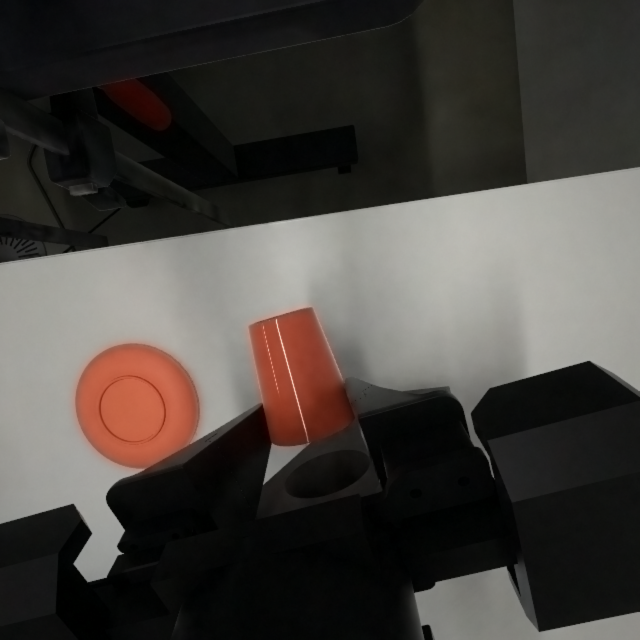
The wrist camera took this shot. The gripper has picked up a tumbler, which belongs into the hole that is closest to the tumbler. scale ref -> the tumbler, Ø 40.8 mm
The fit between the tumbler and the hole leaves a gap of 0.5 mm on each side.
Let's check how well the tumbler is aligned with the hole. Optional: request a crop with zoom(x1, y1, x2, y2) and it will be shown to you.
zoom(190, 300, 460, 570)
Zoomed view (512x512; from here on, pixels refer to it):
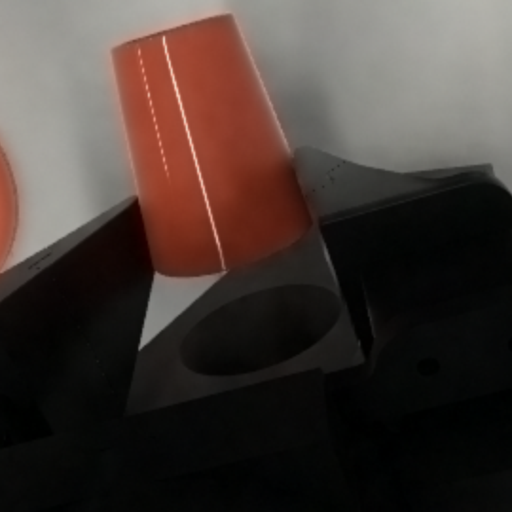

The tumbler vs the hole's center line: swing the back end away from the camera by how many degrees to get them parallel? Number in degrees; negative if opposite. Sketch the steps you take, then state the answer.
If it were straight, the tumbler would be seen about 72° from end-on
It's seen about 73° from end-on
Its back end leans 73 - 72 = 1° away from the camera, so its leading end points toward the camera
Answer: -1
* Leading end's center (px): (234, 239)
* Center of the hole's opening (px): (259, 325)
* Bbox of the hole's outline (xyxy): [179, 284, 340, 376]
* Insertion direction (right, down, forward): [0.29, 0.95, 0.08]
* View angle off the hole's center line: 65°
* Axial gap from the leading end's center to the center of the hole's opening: 23.7 mm
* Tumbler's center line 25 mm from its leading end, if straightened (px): (204, 141)
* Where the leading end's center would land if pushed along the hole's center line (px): (262, 329)
